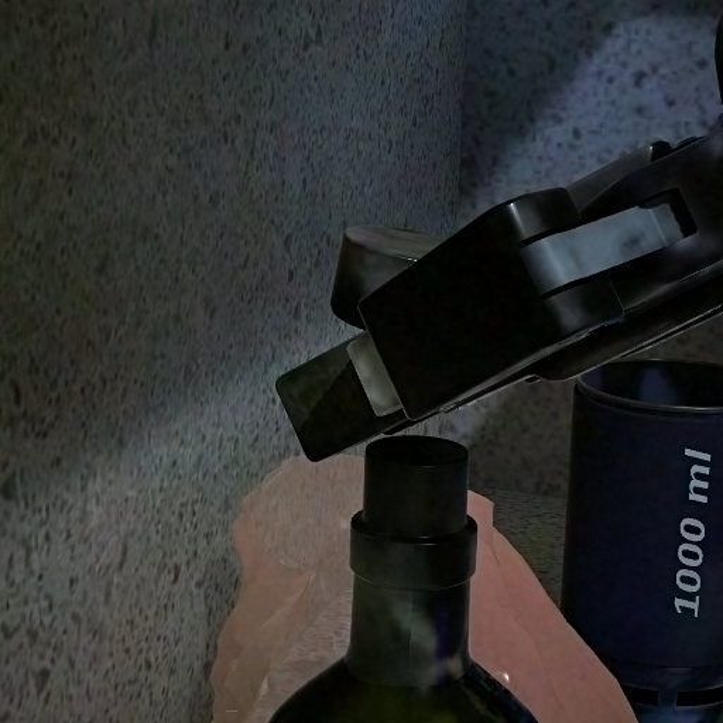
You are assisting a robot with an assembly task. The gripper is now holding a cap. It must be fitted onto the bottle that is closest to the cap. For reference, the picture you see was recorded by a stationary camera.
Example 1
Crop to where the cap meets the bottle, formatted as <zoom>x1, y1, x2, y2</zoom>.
<zoom>230, 210, 540, 520</zoom>
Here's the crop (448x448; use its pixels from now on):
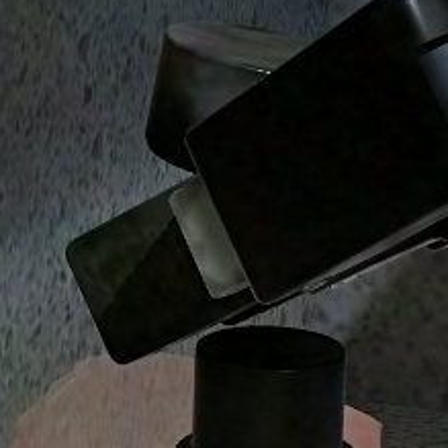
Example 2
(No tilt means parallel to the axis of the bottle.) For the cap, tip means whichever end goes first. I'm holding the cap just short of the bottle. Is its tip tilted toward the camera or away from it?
Away from the camera.
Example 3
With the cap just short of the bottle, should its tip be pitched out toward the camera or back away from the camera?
Out toward the camera
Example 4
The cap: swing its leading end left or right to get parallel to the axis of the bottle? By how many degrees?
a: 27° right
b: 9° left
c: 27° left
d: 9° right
d
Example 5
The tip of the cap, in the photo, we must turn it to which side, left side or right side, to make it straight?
right
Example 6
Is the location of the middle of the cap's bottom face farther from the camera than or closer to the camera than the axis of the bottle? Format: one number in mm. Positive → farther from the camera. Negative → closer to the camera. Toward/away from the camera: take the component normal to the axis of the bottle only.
2.3
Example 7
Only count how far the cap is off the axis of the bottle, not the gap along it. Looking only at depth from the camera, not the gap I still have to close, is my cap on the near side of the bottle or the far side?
It's on the far side.
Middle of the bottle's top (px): (271, 346)
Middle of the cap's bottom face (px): (235, 160)
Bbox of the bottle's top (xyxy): [195, 324, 347, 369]
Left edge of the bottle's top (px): (194, 342)
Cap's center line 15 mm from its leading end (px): (254, 71)
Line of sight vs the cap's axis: 75°
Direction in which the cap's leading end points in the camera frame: [-0.19, 0.94, 0.28]
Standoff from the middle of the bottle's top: 30.0 mm
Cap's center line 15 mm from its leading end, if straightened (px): (238, 68)
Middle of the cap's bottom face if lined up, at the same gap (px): (279, 165)
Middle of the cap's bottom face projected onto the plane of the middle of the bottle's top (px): (228, 340)
